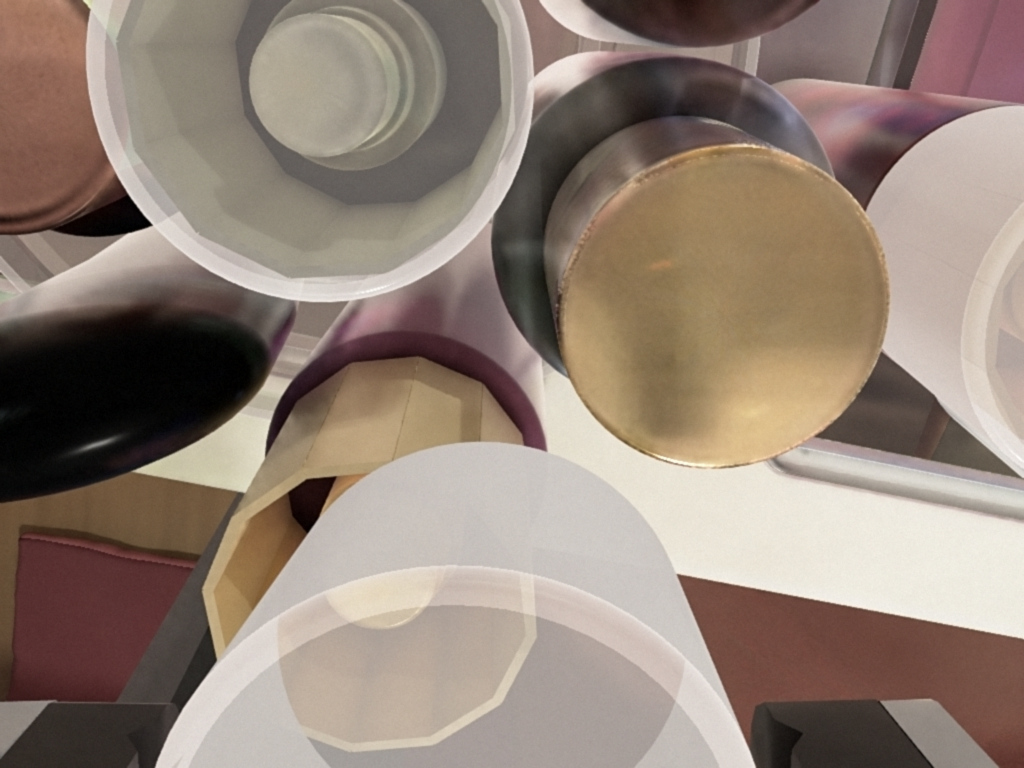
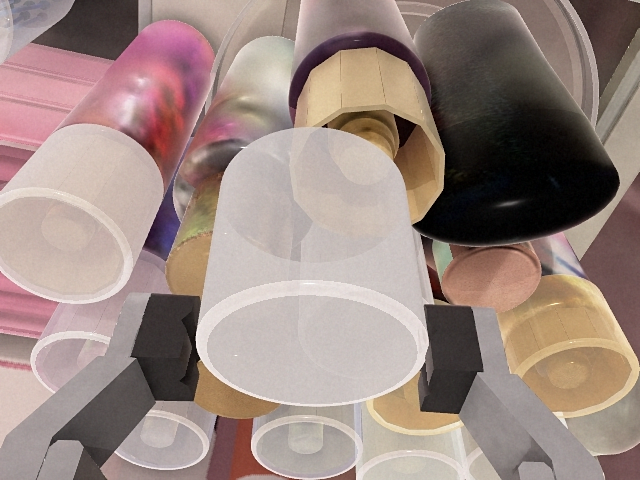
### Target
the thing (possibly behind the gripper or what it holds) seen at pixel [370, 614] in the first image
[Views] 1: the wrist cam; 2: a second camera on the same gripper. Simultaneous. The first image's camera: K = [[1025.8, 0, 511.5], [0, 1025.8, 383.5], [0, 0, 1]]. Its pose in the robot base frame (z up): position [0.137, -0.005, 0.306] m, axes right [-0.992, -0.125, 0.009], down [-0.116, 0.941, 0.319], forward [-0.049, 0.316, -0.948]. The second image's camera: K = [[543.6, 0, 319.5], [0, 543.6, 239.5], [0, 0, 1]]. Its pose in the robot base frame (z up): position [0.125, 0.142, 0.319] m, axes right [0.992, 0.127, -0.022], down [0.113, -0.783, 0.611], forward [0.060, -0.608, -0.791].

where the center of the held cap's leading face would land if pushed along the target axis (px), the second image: [314, 183]
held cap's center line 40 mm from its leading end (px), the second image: [309, 332]
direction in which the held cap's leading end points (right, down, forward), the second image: [0.01, -0.74, 0.67]
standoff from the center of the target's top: 9.7 mm
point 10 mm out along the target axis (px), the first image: [360, 658]

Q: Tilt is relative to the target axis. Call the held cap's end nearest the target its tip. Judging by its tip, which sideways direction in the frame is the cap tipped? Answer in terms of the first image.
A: Right
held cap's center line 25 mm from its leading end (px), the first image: [474, 744]

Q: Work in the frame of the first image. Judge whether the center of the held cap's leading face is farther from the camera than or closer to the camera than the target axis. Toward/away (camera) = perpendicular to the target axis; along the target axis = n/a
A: closer
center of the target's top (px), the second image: [367, 177]

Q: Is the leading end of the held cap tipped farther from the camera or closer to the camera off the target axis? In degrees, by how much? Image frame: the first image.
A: farther, 10 deg

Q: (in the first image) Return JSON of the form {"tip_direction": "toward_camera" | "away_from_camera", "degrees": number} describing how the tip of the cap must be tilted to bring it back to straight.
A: {"tip_direction": "toward_camera", "degrees": 10}
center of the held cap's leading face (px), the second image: [313, 202]
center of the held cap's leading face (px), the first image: [482, 641]
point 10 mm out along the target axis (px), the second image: [368, 197]
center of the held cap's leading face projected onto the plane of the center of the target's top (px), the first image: [483, 599]

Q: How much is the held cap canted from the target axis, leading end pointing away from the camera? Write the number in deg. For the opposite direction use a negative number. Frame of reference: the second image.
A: -10
